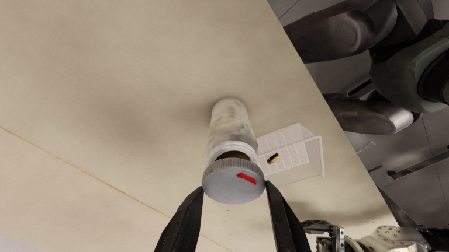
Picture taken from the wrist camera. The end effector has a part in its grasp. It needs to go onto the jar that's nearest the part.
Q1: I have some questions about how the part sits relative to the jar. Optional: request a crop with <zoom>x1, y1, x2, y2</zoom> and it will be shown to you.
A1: <zoom>180, 120, 280, 220</zoom>
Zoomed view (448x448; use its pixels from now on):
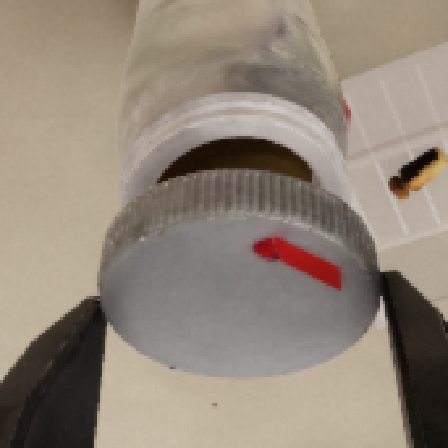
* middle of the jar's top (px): (234, 208)
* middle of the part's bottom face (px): (237, 262)
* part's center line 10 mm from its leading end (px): (237, 311)
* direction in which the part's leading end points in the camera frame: [0.04, -0.57, 0.82]
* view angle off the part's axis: 53.9°
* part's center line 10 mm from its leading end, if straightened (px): (240, 308)
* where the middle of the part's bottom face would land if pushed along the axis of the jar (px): (235, 228)
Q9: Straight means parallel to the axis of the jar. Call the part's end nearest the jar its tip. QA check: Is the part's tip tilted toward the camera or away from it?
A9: The tip is tilted 5.3° toward the camera.
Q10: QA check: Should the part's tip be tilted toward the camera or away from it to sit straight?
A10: The tip should be tilted 5.3° away from the camera.
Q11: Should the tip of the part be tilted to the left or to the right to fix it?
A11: The tip should be tilted to the left.
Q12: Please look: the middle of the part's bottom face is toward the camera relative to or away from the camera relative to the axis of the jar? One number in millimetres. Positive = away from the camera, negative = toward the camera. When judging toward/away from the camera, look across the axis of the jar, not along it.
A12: 5.5
